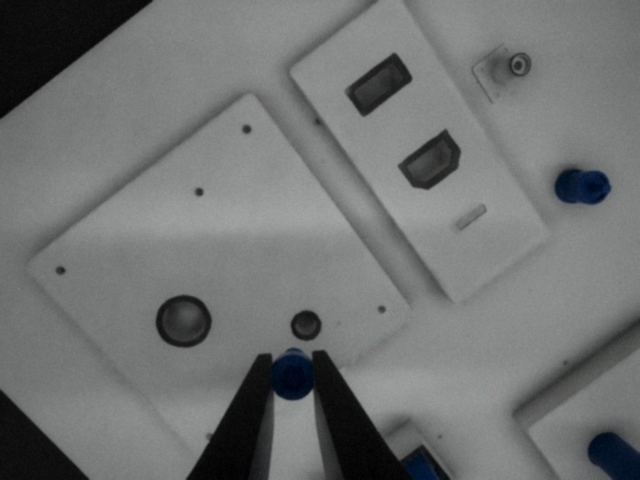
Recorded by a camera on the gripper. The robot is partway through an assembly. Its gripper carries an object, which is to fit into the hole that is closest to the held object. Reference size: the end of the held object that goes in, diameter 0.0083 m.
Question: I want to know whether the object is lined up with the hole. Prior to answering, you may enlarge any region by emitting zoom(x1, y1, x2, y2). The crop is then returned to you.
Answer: zoom(220, 300, 360, 440)
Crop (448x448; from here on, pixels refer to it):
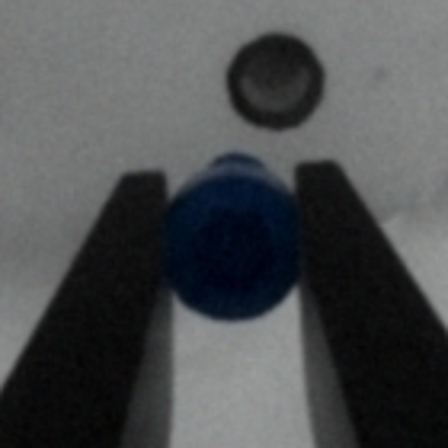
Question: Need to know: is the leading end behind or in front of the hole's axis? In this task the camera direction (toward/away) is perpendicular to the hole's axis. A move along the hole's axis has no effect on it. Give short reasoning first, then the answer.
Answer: Leading end at x=235, y=190, hole at x=275, y=82
Gap along the axis ≈ 28.2 mm
Pushed straight in, it lands at x=230, y=98
Its miss has a component of 10.4 px away from the viewer
Scale that way ≈ 7.43 px/mm
Offset = 10.4 / 7.43 = 1.4 mm
So: Behind
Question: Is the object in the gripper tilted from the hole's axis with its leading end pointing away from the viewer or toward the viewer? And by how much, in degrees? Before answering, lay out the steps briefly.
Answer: If it were straight, the object would be seen about 24° from end-on
It's seen about 10° from end-on
Its rear end leans 24 - 10 = 14° toward the viewer, so its leading end points away from the viewer
So: Away, 14°
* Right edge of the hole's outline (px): x=309, y=78
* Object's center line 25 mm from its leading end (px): x=235, y=238
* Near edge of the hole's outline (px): x=272, y=49
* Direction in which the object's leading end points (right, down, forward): [-0.06, 0.09, 0.99]
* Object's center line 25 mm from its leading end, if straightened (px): x=241, y=305
